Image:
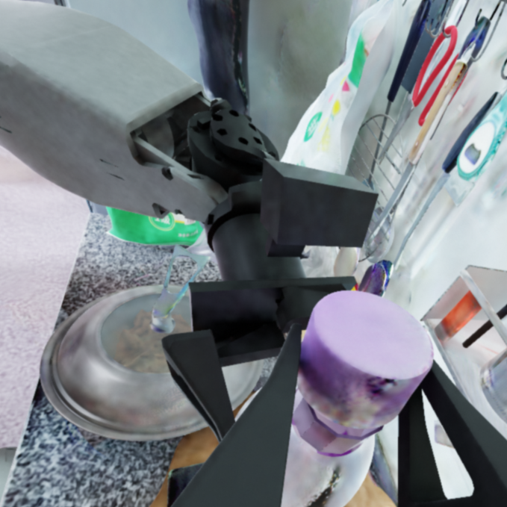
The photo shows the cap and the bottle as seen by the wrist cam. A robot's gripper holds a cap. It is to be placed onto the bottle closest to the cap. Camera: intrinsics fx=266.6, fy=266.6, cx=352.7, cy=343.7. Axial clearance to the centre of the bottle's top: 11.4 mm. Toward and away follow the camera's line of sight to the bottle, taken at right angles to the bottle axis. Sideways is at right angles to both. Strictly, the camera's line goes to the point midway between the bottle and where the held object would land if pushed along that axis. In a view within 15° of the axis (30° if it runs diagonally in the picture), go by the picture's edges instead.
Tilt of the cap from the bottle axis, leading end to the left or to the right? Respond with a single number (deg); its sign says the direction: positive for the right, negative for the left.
9
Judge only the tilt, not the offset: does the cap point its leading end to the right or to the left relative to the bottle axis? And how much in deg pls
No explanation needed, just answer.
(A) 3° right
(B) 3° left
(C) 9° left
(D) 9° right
D
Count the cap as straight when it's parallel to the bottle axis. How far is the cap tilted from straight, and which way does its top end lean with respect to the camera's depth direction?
6 degrees, top end away from the camera
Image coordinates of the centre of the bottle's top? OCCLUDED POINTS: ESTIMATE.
[350, 392]
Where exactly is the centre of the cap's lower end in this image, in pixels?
[352, 375]
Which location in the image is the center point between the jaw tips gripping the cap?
[355, 341]
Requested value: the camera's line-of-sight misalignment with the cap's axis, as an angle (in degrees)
43°
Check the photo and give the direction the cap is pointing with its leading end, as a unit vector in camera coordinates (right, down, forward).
[-0.32, 0.69, 0.65]
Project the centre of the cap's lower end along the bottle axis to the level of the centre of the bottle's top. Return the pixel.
[342, 387]
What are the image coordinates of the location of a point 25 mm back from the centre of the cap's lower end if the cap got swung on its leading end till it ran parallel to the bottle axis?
[378, 343]
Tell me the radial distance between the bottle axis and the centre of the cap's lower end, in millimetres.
4 mm
